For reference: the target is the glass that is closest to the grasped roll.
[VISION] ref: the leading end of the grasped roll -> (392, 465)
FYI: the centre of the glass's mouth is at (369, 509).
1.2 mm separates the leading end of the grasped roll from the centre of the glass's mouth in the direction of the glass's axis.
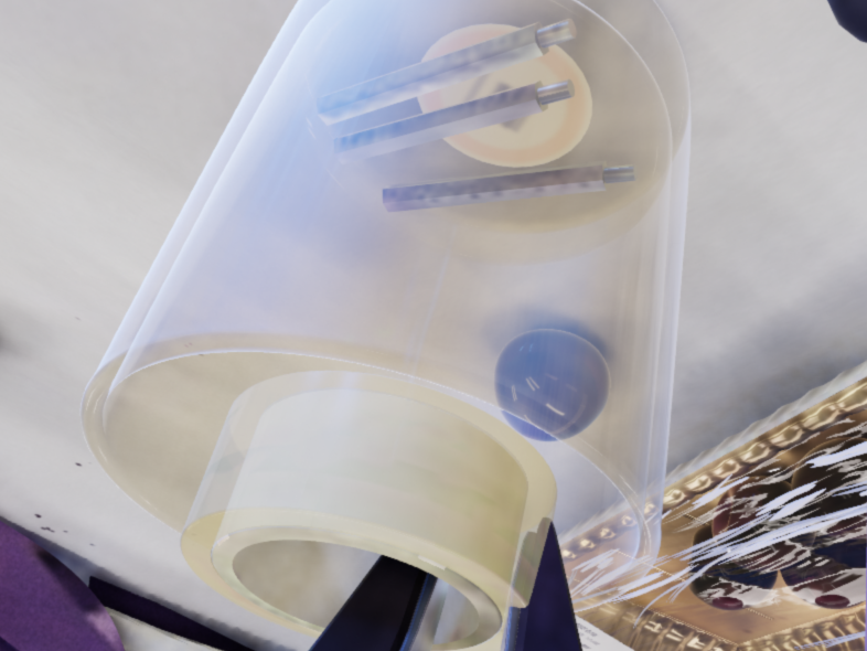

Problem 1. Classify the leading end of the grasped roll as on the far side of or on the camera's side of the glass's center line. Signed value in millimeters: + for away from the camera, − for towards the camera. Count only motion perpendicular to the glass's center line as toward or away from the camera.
-16.8

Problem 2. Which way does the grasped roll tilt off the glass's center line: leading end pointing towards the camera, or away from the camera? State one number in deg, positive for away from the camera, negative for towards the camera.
-1

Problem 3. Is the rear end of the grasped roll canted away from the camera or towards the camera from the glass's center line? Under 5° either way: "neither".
neither

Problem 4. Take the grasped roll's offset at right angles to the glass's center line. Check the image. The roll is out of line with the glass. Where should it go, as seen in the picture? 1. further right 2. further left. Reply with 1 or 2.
2

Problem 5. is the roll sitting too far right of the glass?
yes

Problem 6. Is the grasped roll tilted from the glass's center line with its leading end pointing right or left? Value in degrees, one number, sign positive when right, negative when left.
0
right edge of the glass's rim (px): (624, 578)
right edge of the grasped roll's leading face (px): (552, 510)
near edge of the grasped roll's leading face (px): (417, 381)
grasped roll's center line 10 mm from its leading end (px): (371, 539)
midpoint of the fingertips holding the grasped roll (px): (496, 513)
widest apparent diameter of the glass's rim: 552 px
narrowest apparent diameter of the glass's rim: 233 px
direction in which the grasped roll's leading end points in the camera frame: [0.19, -0.83, 0.52]
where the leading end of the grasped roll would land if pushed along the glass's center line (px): (394, 457)
